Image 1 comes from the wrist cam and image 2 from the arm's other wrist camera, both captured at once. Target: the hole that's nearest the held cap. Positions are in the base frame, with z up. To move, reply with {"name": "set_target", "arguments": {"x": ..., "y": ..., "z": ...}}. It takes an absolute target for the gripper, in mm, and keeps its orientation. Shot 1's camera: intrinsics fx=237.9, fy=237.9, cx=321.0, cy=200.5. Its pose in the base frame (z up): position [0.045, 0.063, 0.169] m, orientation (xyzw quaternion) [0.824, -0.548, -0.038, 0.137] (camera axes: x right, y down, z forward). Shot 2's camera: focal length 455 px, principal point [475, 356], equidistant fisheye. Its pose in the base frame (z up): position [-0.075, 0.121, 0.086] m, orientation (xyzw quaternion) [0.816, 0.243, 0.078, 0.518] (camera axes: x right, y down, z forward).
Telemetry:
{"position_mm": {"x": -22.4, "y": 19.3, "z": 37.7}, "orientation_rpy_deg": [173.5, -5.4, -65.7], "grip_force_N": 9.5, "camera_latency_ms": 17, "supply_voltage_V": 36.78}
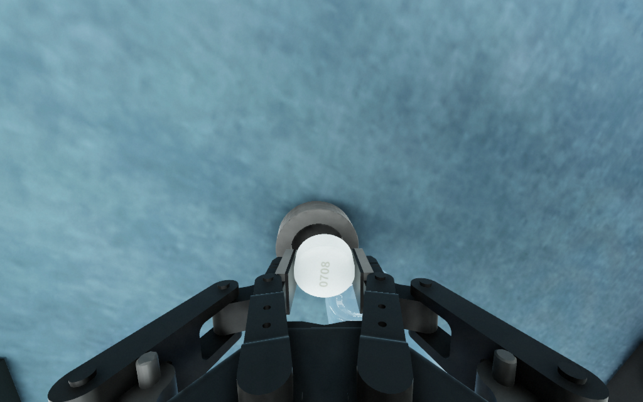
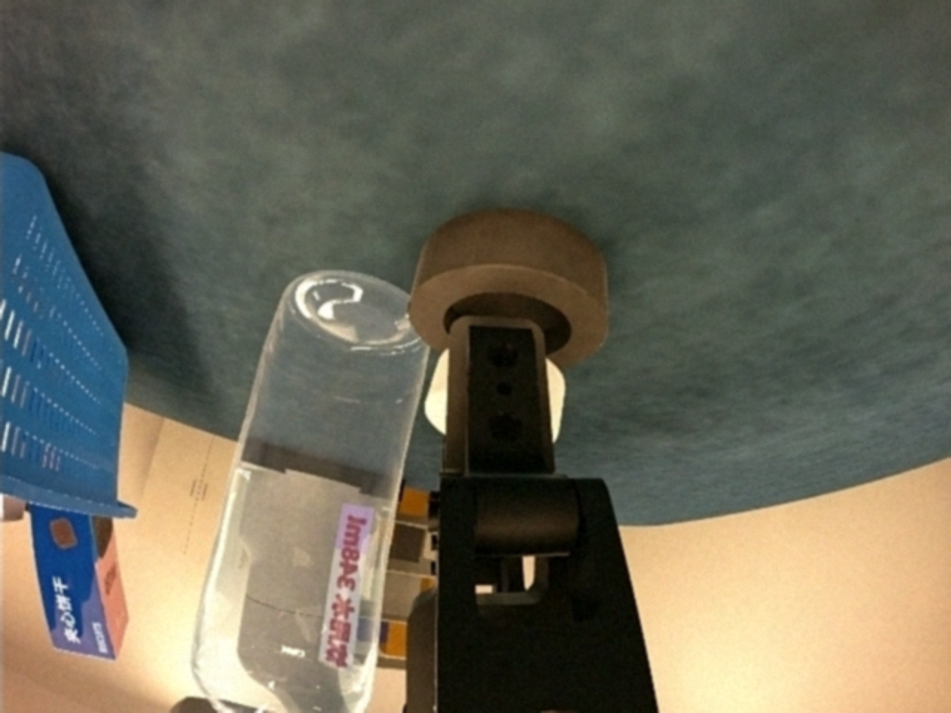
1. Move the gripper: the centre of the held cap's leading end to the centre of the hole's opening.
{"name": "set_target", "arguments": {"x": -23.8, "y": 22.0, "z": 24.7}}
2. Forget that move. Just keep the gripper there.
{"name": "set_target", "arguments": {"x": -22.4, "y": 19.3, "z": 37.7}}
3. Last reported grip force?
9.5 N
